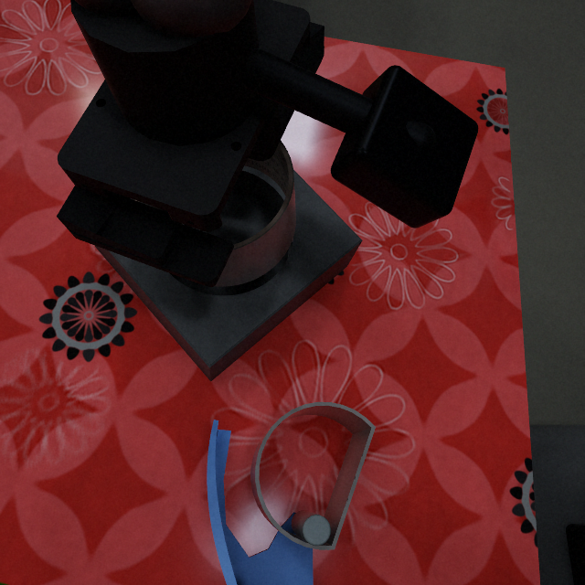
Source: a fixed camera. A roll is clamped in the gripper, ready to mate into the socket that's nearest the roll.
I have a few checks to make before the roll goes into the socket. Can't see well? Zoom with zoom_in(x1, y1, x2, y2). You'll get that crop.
zoom_in(100, 100, 410, 410)
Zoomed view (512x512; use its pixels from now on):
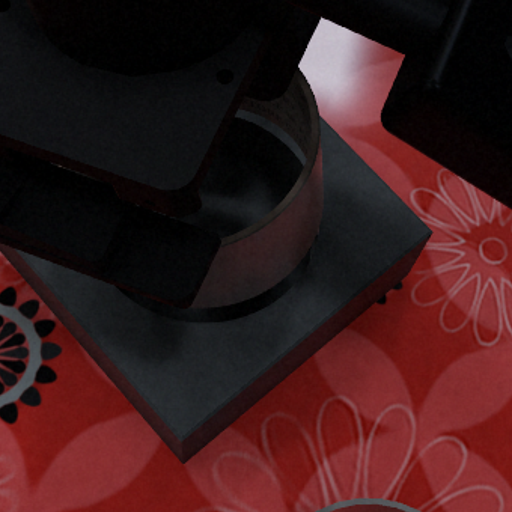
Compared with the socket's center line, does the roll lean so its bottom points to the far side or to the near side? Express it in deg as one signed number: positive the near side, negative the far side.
1
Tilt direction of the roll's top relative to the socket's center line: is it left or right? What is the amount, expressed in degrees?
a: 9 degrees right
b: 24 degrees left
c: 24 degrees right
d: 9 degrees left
d
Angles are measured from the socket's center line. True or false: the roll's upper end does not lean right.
true
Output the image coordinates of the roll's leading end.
(207, 199)
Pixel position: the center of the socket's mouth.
(204, 213)
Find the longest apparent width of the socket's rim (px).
234 px
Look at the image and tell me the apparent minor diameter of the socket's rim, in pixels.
210 px
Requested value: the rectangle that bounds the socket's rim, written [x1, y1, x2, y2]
[85, 112, 319, 322]
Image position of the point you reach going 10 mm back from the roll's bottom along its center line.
(203, 185)
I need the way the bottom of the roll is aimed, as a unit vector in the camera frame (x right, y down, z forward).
[0.03, 0.34, 0.94]
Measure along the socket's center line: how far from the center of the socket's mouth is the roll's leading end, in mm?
8.8 mm
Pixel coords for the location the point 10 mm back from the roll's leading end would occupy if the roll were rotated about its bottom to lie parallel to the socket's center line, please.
(207, 186)
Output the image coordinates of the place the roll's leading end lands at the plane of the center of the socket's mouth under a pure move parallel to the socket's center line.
(207, 210)
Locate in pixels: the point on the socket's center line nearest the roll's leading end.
(204, 202)
